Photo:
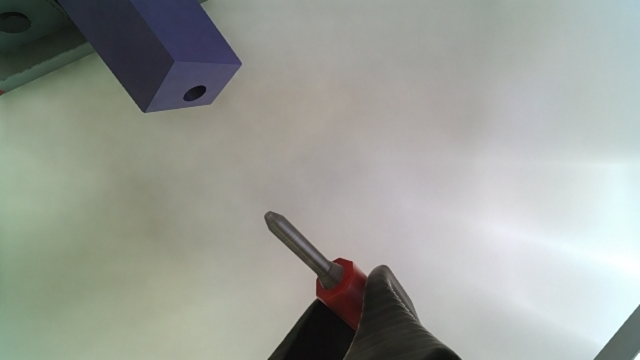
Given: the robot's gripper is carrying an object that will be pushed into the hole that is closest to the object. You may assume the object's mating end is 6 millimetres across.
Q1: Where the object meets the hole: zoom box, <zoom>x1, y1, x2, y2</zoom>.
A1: <zoom>80, 60, 360, 340</zoom>
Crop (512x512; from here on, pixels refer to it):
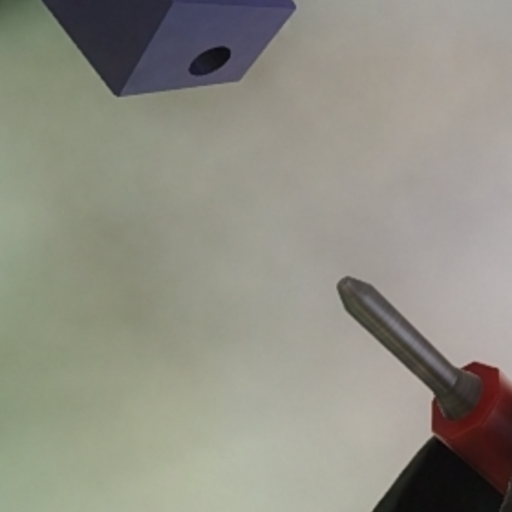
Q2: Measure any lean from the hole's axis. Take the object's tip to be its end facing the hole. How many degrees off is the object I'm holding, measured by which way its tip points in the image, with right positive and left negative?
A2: -8°
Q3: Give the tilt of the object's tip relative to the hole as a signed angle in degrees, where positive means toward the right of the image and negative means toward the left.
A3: -8°
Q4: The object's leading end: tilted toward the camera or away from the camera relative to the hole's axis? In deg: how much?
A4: toward, 16°
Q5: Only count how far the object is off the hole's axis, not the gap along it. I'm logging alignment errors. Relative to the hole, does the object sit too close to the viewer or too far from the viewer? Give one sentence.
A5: It sits too far from the viewer.
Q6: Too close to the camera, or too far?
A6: Too far.
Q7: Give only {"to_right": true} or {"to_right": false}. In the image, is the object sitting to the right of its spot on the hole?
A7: {"to_right": false}
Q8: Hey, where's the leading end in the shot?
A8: (341, 281)
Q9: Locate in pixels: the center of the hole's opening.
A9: (210, 61)
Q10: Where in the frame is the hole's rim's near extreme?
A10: (204, 51)
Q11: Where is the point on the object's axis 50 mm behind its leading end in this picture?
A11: (511, 443)
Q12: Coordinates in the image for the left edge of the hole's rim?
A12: (189, 73)
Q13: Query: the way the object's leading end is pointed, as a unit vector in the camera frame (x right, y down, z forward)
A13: [-0.61, -0.71, -0.37]
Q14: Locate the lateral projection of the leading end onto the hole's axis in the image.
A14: (362, 266)
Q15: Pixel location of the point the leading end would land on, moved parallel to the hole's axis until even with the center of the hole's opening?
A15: (189, 77)
